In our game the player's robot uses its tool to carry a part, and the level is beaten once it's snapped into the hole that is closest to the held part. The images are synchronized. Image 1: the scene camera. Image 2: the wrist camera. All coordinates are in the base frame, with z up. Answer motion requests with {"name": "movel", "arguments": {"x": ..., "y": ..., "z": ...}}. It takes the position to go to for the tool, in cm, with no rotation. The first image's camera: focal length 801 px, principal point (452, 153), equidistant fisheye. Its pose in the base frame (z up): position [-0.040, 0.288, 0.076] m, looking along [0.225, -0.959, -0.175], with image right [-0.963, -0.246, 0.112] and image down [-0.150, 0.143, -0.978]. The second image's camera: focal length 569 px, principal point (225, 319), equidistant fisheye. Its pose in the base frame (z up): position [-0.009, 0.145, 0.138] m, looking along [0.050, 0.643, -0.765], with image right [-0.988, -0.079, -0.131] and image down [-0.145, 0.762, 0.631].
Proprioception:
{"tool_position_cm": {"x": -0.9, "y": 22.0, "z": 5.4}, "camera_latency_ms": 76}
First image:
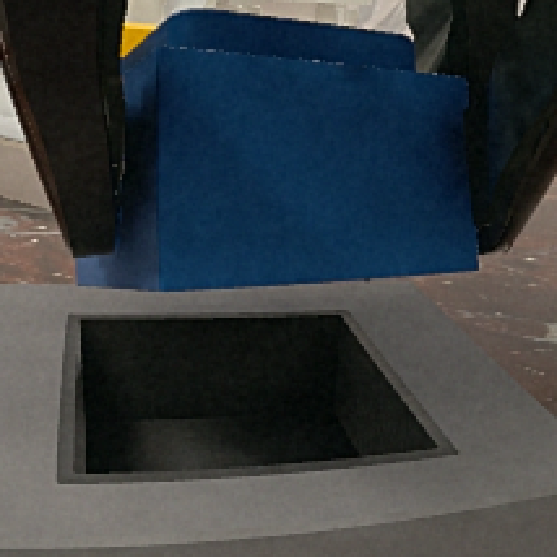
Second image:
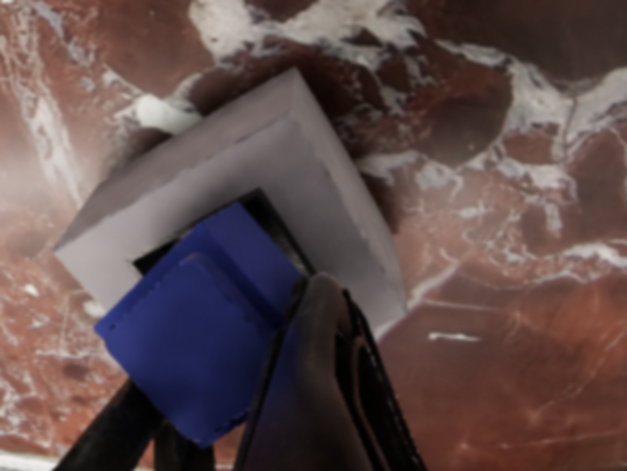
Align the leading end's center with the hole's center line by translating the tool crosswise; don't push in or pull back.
{"name": "movel", "arguments": {"x": -0.7, "y": 22.3, "z": 5.4}}
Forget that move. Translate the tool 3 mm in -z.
{"name": "movel", "arguments": {"x": -0.9, "y": 22.0, "z": 5.1}}
